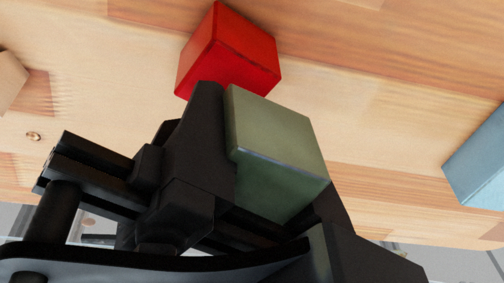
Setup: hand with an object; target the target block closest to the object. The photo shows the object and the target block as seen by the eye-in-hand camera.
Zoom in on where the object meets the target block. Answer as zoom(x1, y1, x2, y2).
zoom(110, 0, 370, 260)
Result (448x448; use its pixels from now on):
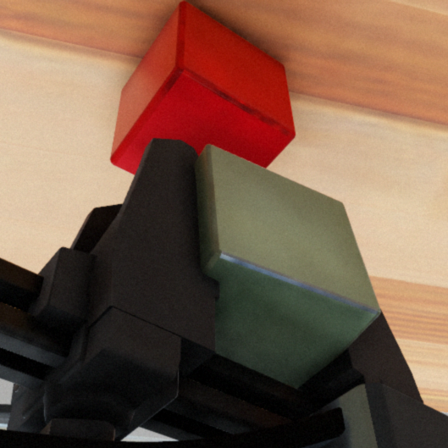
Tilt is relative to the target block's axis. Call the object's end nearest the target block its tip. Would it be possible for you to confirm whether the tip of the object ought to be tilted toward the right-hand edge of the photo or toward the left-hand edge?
It ought to be tilted toward the right-hand edge.
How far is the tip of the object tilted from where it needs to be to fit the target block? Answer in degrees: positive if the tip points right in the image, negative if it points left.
-3°
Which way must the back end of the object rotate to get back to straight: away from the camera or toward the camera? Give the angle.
Away from the camera, 5°
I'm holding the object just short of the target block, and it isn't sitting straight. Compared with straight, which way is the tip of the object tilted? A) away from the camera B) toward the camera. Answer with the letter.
A
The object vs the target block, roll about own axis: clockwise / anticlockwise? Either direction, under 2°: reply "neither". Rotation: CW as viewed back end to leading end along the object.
anticlockwise
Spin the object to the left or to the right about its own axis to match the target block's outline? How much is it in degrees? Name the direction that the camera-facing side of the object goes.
5° right
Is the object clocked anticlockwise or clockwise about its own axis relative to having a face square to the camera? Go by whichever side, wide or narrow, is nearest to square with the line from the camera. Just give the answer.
clockwise
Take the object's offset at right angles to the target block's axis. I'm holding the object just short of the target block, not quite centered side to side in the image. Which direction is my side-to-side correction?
Leftward.
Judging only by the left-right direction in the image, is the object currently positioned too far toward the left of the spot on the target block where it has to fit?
No
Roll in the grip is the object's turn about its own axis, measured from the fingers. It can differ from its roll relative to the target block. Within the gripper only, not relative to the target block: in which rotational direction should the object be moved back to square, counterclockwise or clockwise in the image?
Clockwise
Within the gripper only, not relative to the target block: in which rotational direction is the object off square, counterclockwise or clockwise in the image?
Counterclockwise
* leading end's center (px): [238, 230]
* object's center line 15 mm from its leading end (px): [245, 285]
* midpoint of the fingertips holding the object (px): [227, 222]
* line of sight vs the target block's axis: 37°
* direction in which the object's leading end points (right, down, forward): [-0.09, -0.65, 0.76]
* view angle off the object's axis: 40°
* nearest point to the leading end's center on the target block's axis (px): [201, 230]
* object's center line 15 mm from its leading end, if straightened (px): [241, 290]
